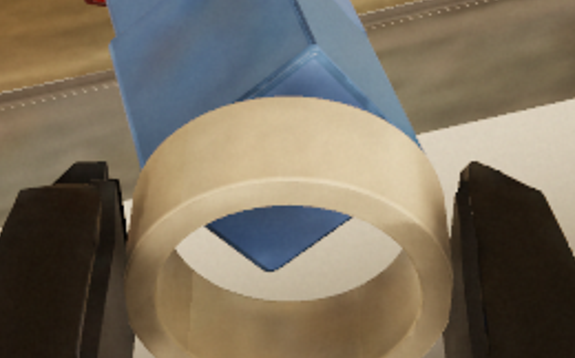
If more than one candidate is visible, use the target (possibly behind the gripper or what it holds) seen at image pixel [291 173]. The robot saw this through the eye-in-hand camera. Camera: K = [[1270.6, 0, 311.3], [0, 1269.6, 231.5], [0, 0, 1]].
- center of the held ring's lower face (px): [288, 216]
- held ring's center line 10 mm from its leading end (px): [288, 271]
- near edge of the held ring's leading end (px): [247, 97]
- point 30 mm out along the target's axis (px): [355, 339]
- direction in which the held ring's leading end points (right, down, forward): [-0.01, -0.70, 0.71]
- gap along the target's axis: 8 mm
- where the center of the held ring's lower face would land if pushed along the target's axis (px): [274, 177]
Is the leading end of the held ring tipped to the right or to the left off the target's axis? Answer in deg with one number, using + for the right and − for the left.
14
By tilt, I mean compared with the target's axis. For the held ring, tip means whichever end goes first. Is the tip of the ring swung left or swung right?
It's swung right.
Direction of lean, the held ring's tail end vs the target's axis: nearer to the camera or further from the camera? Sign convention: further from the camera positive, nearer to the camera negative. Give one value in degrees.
-5
